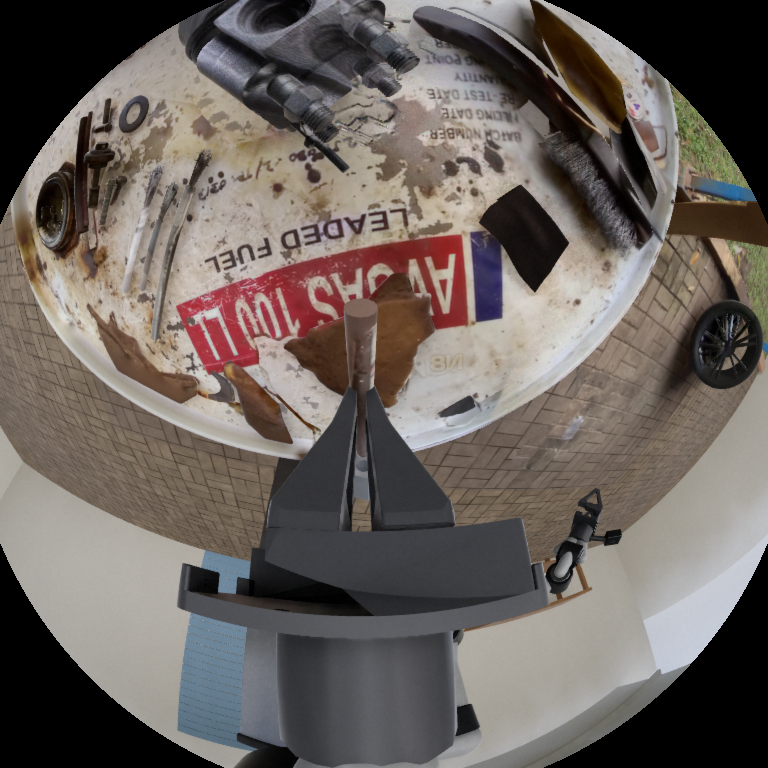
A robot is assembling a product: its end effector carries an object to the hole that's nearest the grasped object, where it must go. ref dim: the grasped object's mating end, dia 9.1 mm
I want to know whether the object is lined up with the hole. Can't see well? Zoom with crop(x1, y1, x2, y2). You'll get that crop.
crop(320, 380, 420, 480)
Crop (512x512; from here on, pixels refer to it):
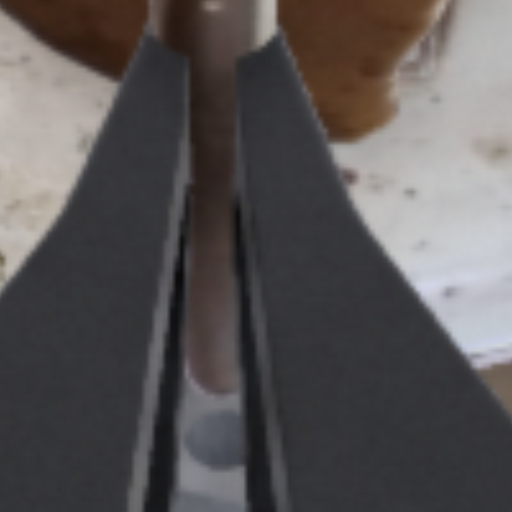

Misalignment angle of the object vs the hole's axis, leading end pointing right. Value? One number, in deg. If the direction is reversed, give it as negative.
0

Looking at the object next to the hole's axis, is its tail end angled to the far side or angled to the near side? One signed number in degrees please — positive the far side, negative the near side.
-14

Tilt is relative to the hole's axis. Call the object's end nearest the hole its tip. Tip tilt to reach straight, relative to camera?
14° toward the camera.
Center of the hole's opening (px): [223, 439]
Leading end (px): [220, 369]
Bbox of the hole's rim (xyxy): [186, 410, 261, 470]
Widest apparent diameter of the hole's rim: 76 px
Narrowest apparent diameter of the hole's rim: 59 px
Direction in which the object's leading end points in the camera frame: [-0.05, 0.65, 0.76]
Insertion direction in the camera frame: [-0.03, 0.81, 0.58]
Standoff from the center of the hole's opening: 13.9 mm
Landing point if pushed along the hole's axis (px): [222, 437]
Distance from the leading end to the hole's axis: 0.4 mm
